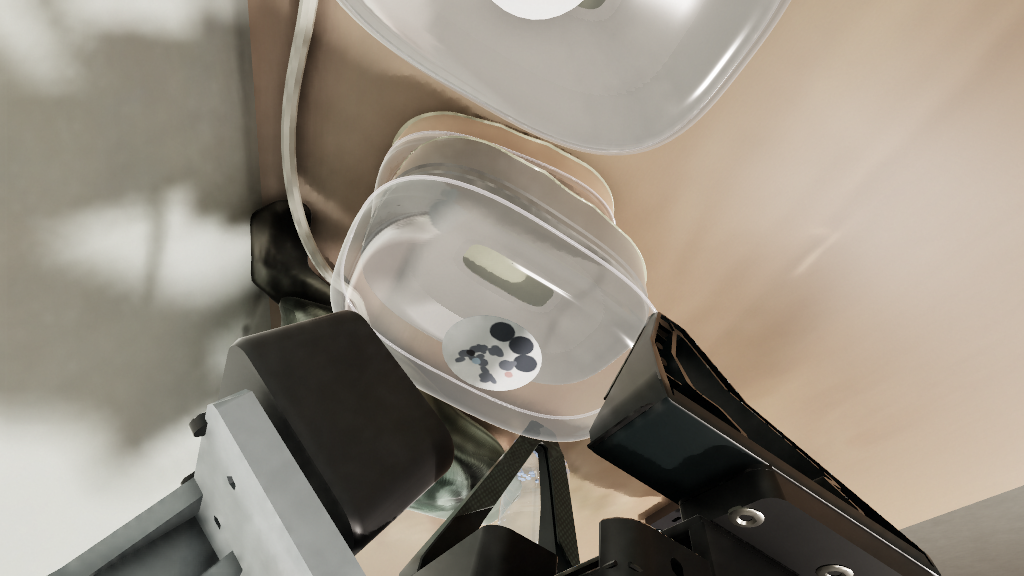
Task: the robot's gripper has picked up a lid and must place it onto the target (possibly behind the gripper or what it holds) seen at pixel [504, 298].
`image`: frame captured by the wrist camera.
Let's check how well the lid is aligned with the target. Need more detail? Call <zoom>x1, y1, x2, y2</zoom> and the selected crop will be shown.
<zoom>230, 0, 800, 570</zoom>
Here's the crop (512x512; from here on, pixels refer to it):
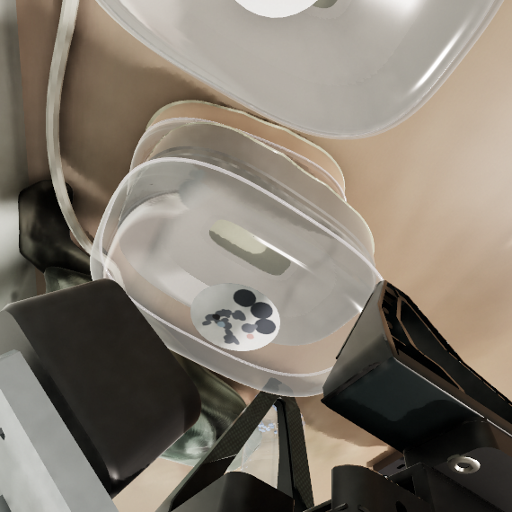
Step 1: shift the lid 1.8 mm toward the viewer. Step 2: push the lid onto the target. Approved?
No. That move goes the wrong way. Swing the lid's back end 3° to the right and 2° away from the viewer, pivoting on its leading end. Move the lid 1.8 mm away from the viewer. Then guide it straight on.
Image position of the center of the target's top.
(246, 267)
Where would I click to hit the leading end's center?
(243, 286)
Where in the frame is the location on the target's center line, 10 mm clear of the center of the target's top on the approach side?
(244, 280)
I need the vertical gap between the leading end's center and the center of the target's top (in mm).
17.0 mm
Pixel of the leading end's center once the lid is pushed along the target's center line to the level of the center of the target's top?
(247, 265)
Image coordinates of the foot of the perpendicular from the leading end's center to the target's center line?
(243, 289)
